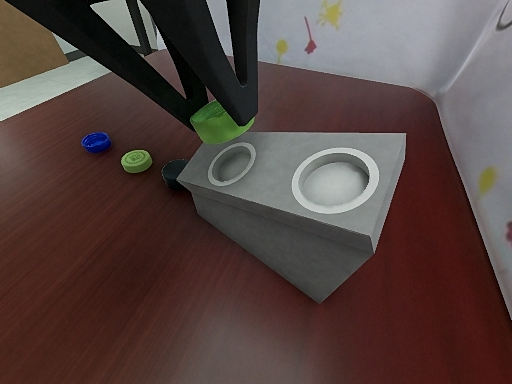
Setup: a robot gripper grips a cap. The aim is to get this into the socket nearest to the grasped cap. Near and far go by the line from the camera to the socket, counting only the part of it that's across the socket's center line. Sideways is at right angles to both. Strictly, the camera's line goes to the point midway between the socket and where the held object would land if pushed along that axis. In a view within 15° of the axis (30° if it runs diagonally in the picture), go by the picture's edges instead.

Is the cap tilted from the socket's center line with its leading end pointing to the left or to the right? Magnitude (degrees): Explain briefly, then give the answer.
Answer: Leading end at [228, 129]
10 mm back along its center line: [219, 111]
If it were straight, that would be at [217, 114]
The difference has a component of 3.8 px to the right
At about 2.03 px/mm, that's 3.8 / 2.03 = 1.9 mm
Its rear end leans asin(1.9 / 10) = 11° that way, so its leading end points to the left
Final answer: left, 11 deg
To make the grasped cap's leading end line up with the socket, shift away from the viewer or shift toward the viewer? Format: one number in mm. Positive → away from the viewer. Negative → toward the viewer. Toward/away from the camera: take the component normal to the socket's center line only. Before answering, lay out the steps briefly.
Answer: Leading end at [228, 129], socket at [230, 163]
Gap along the axis ≈ 29.5 mm
Pushed straight in, it lands at [255, 164]
Its miss has a component of 16.7 px toward the viewer
Scale that way ≈ 0.92 px/mm
Offset = 16.7 / 0.92 = 18.2 mm
Final answer: 18.2
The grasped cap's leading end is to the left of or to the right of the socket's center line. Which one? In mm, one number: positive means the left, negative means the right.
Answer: -11.7
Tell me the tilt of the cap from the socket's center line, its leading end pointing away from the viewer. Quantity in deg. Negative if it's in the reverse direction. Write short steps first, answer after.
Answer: Leading end at [228, 129]
10 mm back along its center line: [219, 111]
If it were straight, that would be at [217, 114]
The difference has a component of 0.9 px away from the viewer
At about 0.85 px/mm, that's 0.9 / 0.85 = 1.1 mm
Its rear end leans asin(1.1 / 10) = 6° that way, so its leading end points toward the viewer
Final answer: -6
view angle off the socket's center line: 56 deg
